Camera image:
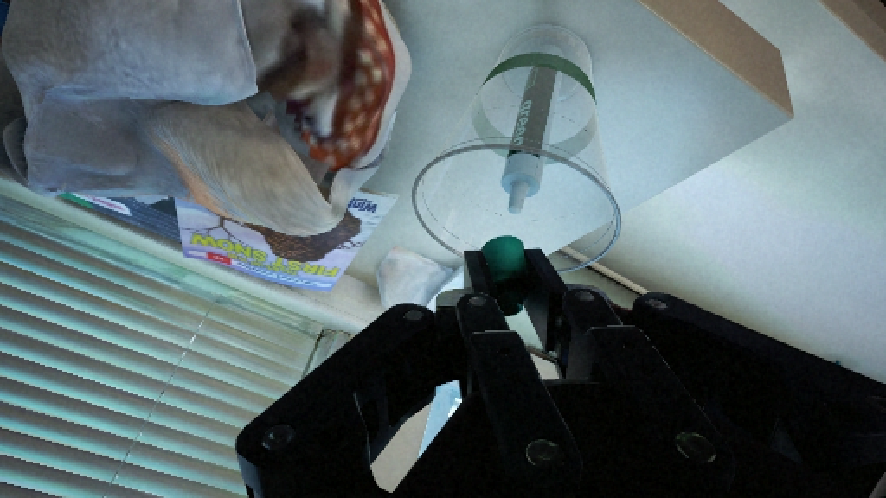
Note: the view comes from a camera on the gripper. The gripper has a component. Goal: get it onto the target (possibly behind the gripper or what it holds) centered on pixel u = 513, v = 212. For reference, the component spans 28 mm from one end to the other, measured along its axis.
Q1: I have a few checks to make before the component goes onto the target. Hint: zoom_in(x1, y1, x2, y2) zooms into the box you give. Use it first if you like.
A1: zoom_in(370, 150, 580, 360)
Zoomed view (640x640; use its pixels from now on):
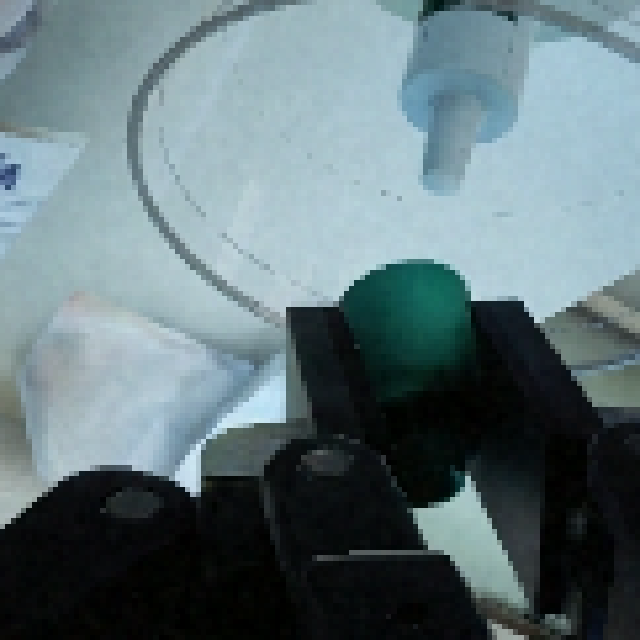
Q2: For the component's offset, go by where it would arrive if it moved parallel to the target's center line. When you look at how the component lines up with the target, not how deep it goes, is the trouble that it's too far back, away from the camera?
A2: No
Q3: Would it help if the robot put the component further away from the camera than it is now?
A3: Yes
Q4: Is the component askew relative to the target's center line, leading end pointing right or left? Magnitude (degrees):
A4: 15° left
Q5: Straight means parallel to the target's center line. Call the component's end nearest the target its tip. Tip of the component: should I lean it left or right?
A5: Right.
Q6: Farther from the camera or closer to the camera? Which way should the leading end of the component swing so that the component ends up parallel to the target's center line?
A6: Closer
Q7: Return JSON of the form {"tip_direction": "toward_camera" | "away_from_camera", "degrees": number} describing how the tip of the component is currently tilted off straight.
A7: {"tip_direction": "away_from_camera", "degrees": 8}
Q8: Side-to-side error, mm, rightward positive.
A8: -1.8 mm
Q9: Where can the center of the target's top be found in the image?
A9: [439, 190]
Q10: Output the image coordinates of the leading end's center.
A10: [401, 301]
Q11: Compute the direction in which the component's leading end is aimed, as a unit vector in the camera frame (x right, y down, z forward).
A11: [-0.01, -0.78, 0.62]
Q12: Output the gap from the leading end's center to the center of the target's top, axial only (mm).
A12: 25.0
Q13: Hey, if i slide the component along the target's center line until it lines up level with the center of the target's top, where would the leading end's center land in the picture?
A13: [434, 151]
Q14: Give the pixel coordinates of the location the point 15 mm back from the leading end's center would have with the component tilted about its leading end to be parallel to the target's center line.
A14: [378, 402]
